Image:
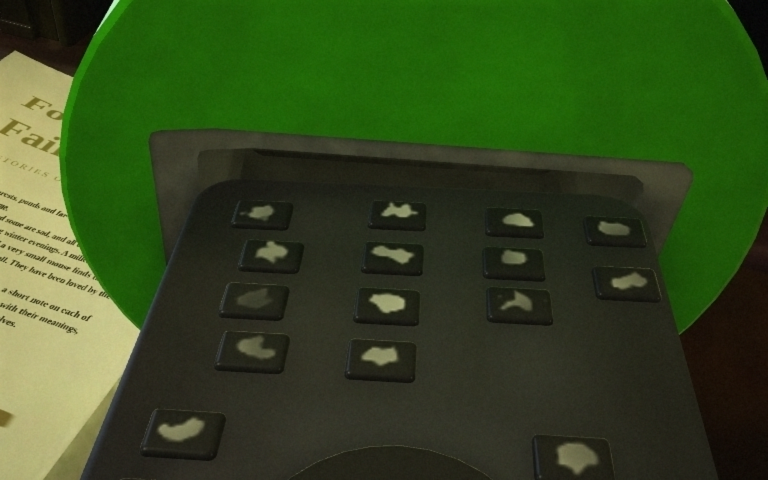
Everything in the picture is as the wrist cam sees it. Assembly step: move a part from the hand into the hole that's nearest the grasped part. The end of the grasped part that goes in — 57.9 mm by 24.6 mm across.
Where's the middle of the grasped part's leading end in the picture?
(416, 246)
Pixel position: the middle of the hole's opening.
(414, 235)
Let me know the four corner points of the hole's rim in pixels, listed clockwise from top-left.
(195, 144), (649, 176), (595, 310), (209, 286)
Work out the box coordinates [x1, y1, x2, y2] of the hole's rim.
[195, 144, 649, 310]
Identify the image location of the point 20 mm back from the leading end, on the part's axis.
(409, 356)
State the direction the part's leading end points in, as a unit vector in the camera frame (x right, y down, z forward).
[0.07, -0.66, 0.74]
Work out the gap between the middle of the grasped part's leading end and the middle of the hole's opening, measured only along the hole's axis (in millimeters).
2.5 mm
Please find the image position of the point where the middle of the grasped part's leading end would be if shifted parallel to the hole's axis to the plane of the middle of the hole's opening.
(416, 233)
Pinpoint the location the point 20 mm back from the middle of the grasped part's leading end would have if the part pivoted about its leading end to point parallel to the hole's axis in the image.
(421, 358)
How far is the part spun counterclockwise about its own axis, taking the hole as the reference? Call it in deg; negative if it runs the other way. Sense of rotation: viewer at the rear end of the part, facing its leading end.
5.0
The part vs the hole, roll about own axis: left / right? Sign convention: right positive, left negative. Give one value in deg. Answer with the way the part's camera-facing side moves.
-5.0
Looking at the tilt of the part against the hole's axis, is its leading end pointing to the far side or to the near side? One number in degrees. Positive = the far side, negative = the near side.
1.2
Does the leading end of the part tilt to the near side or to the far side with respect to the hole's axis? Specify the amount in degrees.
far side, 1.2°
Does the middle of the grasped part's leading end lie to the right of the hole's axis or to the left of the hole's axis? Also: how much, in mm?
right, 0.2 mm
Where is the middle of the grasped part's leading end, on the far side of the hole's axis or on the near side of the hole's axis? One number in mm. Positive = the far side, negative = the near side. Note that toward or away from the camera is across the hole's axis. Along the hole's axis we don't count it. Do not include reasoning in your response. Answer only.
-0.2
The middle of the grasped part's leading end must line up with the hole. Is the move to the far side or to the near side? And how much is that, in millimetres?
far side, 0.2 mm
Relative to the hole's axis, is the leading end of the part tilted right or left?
right
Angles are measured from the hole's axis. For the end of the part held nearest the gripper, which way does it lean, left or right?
left
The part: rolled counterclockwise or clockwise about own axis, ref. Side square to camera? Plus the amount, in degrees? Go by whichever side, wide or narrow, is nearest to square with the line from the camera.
counterclockwise, 1.1°
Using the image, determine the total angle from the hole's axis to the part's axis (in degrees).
4.1°
